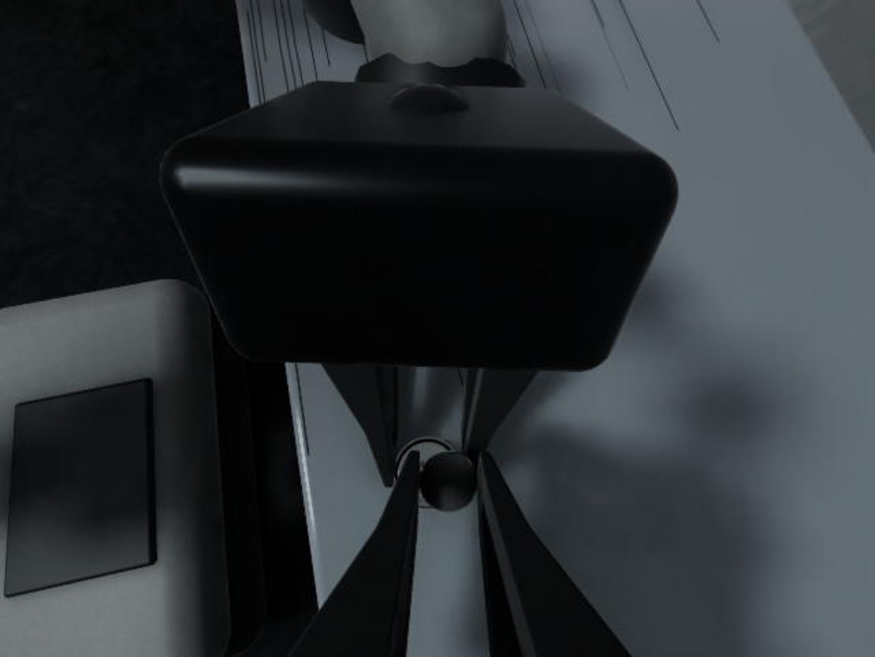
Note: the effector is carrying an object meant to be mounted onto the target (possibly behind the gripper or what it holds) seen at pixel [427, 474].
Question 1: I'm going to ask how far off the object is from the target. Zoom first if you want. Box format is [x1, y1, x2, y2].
[340, 380, 520, 560]
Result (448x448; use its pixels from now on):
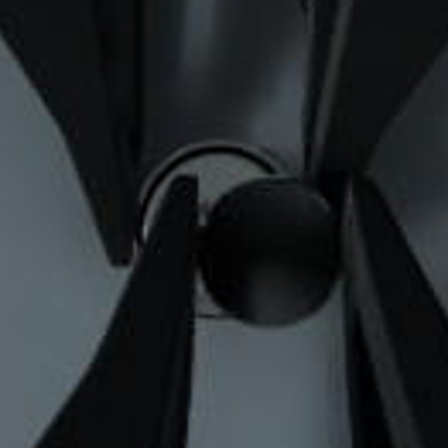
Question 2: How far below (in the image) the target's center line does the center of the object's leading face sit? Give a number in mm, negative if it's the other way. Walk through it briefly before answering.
Leading end at [269, 246], target at [217, 234]
Gap along the axis ≈ 27.1 mm
Pushed straight on, it lands at [262, 220]
Its miss has a component of 14.0 px toward the top of the picture
Scale that way ≈ 6.37 px/mm
Offset = 14.0 / 6.37 = 2.2 mm
Final answer: -2.2
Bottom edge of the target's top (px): [217, 317]
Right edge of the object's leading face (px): [341, 246]
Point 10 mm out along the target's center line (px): [216, 244]
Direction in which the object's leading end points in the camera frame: [-0.01, 0.11, 0.99]
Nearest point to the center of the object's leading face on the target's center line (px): [215, 263]
